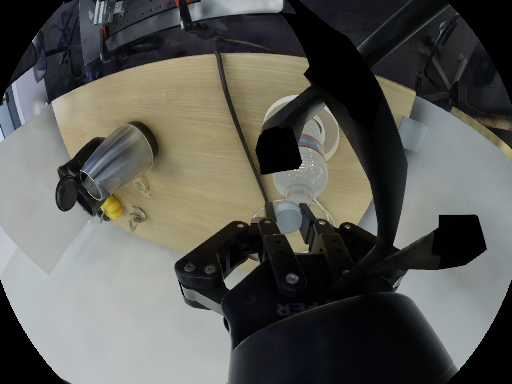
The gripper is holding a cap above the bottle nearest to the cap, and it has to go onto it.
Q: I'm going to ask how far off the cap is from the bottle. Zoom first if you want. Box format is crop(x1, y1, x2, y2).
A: crop(240, 150, 340, 250)
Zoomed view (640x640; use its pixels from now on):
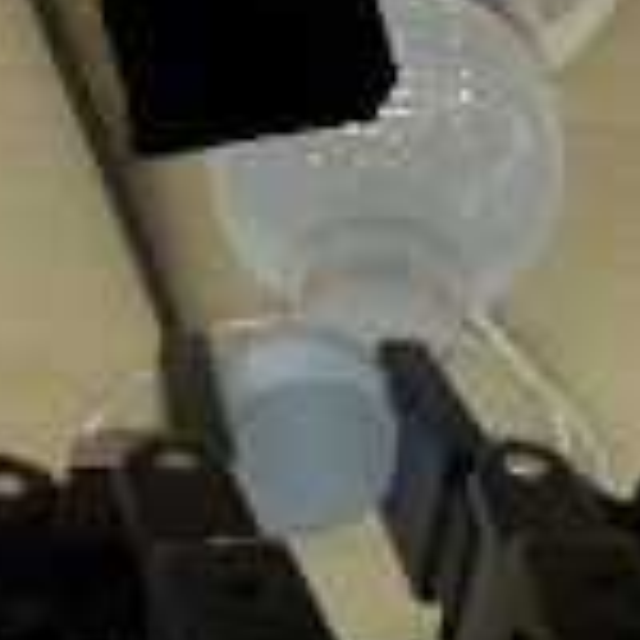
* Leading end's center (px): (291, 416)
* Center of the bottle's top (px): (373, 347)
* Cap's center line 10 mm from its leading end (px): (302, 455)
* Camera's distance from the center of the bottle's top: 17.6 cm
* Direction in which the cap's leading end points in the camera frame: [-0.01, -0.41, 0.91]
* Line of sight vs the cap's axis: 32°
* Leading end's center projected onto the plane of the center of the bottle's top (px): (301, 350)
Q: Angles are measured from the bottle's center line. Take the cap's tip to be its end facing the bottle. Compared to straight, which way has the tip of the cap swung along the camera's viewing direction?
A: Away from the camera
